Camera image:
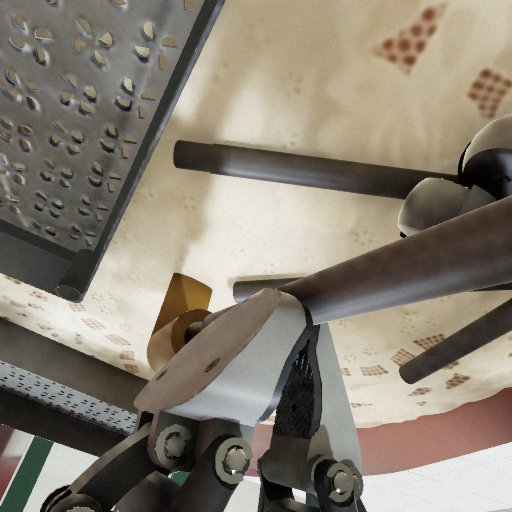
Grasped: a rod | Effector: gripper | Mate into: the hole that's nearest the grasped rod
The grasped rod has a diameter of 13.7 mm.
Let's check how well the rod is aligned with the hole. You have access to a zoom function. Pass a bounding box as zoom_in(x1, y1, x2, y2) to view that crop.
zoom_in(160, 270, 260, 370)
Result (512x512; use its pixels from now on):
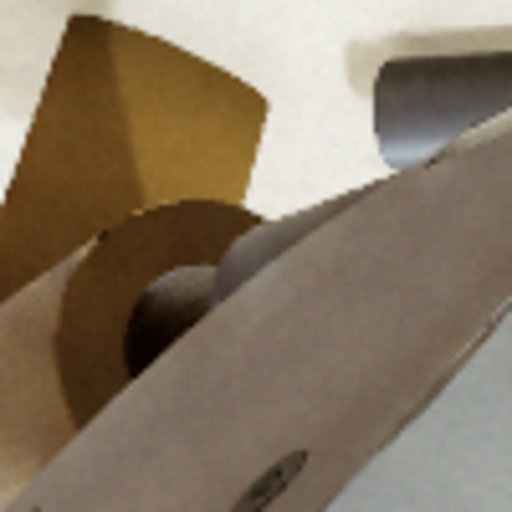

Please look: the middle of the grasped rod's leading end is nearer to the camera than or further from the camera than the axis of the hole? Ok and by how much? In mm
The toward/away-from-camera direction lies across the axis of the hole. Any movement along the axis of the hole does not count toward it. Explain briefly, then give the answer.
Leading end at [287, 304], hole at [205, 348]
Gap along the axis ≈ 24.5 mm
Pushed straight in, it lands at [189, 352]
Its miss has a component of 16.0 px nearer to the camera
Scale that way ≈ 10.32 px/mm
Offset = 16.0 / 10.32 = 1.6 mm
=> Nearer, 1.6 mm

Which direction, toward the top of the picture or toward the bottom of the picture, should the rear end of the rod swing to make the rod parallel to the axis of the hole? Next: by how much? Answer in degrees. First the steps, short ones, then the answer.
Leading end at [287, 304]
10 mm back along its center line: [336, 289]
If it were straight, that would be at [333, 282]
The difference has a component of 8.2 px toward the bottom of the picture
At about 12.79 px/mm, that's 8.2 / 12.79 = 0.6 mm
Its rear end leans asin(0.6 / 10) = 3° that way, so its leading end points toward the top of the picture
=> Up, 3 degrees

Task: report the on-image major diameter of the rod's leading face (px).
168 px

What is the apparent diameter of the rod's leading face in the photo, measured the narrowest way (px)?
152 px

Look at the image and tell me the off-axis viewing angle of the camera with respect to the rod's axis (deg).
24 degrees
